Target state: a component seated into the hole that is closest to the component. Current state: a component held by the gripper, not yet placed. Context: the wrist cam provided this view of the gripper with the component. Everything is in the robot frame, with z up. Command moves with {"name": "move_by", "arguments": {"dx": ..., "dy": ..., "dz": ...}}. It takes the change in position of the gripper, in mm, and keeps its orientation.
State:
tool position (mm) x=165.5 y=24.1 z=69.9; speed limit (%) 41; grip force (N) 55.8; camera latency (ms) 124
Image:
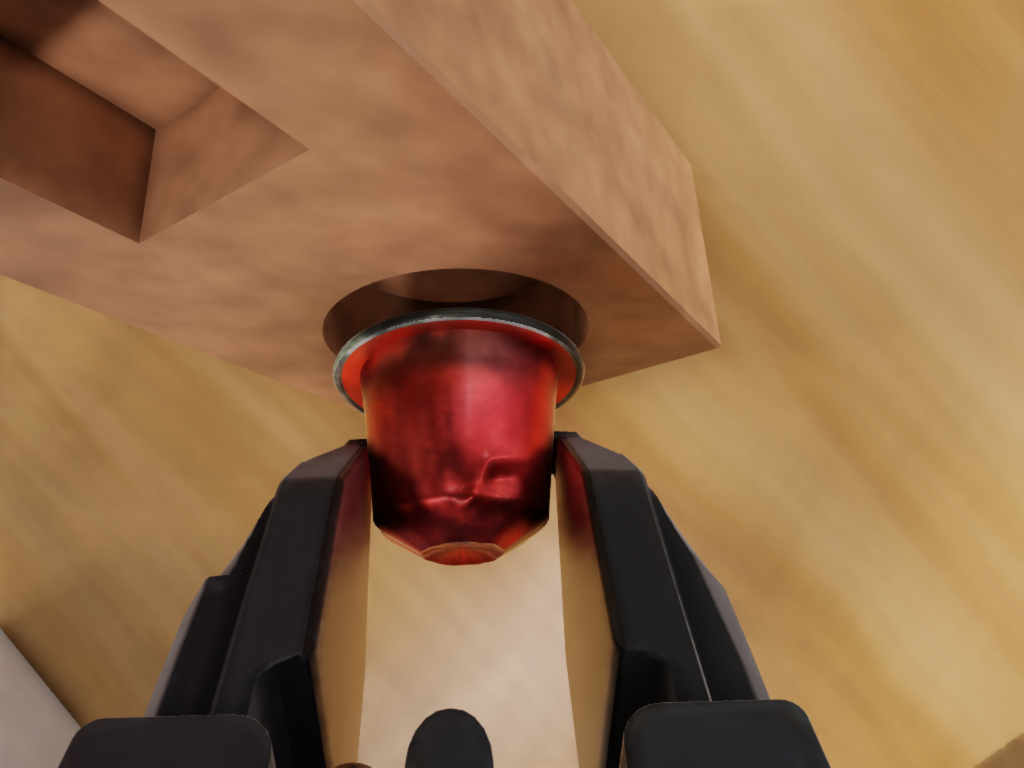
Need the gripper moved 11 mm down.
{"name": "move_by", "arguments": {"dx": 0.0, "dy": 0.0, "dz": -11.0}}
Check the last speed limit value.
41%
